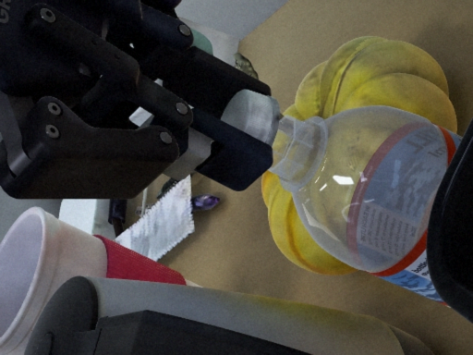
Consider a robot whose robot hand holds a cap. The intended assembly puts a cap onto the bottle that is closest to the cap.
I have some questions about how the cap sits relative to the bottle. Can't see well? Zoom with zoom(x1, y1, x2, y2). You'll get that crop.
zoom(210, 90, 330, 210)
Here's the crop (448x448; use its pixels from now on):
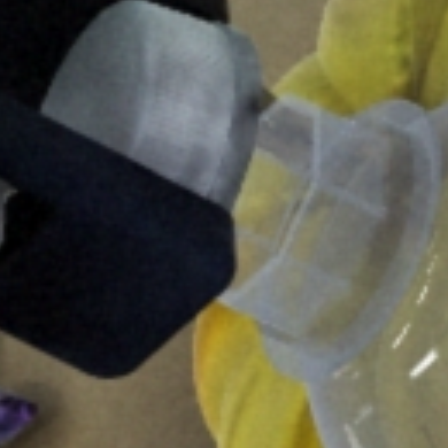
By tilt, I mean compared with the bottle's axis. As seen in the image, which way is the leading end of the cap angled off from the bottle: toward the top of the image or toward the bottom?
top
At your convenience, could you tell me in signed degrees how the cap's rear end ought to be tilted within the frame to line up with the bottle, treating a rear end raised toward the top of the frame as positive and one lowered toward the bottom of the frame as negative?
+4°
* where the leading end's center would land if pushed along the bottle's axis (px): (255, 195)
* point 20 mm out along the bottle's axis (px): (92, 123)
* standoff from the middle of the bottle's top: 7.9 mm
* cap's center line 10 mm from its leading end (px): (103, 133)
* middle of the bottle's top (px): (257, 198)
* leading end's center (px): (190, 165)
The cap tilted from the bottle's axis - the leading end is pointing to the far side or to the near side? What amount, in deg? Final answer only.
near side, 2°
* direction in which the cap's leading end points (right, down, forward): [0.87, 0.31, 0.37]
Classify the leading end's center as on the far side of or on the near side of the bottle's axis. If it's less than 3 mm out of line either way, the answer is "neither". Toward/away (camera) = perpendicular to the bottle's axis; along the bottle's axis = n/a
neither
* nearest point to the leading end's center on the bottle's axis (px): (192, 169)
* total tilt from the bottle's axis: 4°
